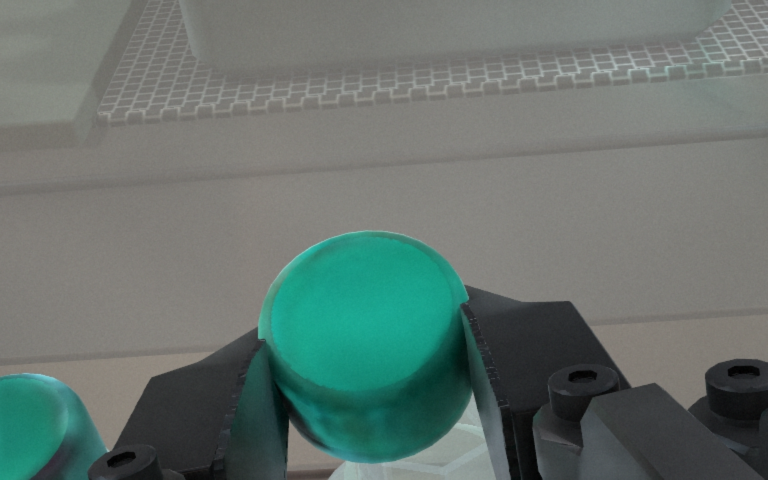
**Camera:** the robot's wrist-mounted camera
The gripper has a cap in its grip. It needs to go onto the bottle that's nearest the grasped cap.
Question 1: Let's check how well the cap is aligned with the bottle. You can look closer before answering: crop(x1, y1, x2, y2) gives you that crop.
crop(190, 110, 560, 480)
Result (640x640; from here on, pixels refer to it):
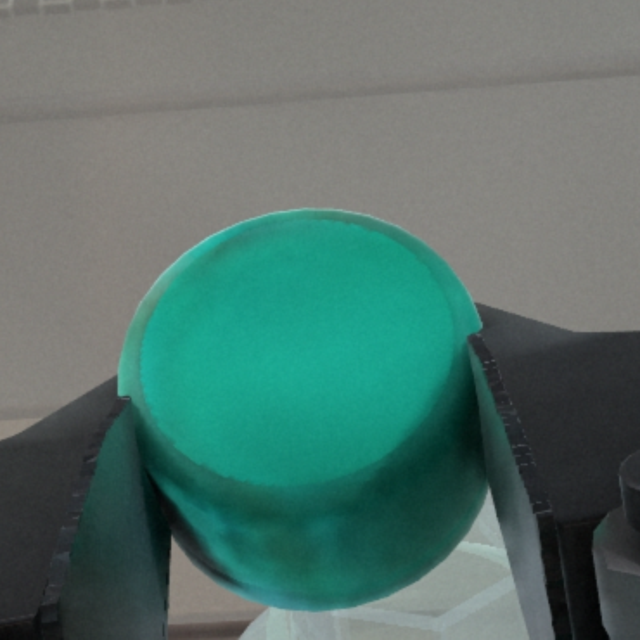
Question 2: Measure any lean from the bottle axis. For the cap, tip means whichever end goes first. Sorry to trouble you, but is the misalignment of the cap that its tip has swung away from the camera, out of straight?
Yes
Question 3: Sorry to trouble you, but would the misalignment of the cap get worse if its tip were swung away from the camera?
Yes
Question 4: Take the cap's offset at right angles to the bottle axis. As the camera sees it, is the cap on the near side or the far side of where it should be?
the far side
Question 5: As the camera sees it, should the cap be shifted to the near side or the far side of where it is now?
the near side
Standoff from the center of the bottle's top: 10.0 mm
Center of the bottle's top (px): (413, 518)
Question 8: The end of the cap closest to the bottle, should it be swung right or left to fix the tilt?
It should be swung left.
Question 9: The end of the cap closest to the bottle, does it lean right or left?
It leans right.
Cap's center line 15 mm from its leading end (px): (300, 362)
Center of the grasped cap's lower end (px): (323, 451)
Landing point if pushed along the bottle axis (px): (334, 522)
